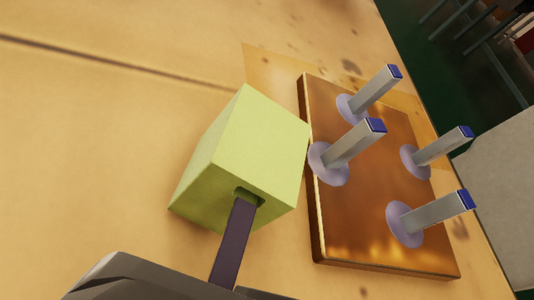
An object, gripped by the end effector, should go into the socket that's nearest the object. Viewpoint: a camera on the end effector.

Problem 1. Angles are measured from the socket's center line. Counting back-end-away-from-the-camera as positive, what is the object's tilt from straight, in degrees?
3 degrees

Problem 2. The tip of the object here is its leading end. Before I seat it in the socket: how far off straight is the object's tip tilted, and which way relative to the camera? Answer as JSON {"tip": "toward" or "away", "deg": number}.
{"tip": "toward", "deg": 3}

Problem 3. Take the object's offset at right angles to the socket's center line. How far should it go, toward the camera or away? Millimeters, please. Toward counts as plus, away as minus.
-2.4 mm

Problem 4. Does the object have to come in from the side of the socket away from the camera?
No
